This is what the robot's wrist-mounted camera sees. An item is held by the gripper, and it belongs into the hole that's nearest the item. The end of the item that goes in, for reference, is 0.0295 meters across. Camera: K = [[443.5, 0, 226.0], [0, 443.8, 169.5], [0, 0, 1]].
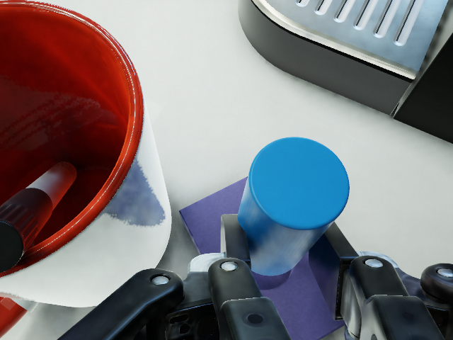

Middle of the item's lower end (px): [268, 239]
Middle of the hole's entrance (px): [262, 255]
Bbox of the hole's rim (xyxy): [229, 223, 295, 289]
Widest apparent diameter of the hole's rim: 67 px
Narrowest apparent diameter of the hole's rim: 65 px
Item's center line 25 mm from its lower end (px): [278, 219]
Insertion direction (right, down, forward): [0.00, 0.39, 0.92]
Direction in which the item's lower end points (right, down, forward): [-0.07, 0.43, 0.90]
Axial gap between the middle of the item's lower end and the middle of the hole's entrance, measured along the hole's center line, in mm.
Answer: Can't tell exactly from nearly end-on: roughly 17 to 39 mm. A look from the side would settle it.
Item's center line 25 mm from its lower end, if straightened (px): [274, 222]
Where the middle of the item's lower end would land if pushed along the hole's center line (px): [263, 253]
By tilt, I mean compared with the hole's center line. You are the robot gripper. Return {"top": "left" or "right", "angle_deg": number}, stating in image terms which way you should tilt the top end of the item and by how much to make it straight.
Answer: {"top": "left", "angle_deg": 3}
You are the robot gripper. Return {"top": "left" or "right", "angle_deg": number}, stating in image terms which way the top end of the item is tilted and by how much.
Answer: {"top": "right", "angle_deg": 3}
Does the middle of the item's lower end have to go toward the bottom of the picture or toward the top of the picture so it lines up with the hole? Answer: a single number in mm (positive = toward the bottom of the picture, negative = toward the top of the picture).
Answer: +1
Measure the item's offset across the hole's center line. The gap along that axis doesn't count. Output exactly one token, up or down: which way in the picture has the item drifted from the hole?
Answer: up
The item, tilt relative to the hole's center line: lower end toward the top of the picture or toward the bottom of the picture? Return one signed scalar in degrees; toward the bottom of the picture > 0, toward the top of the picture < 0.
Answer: +3
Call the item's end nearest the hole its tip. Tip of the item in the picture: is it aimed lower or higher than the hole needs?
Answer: lower
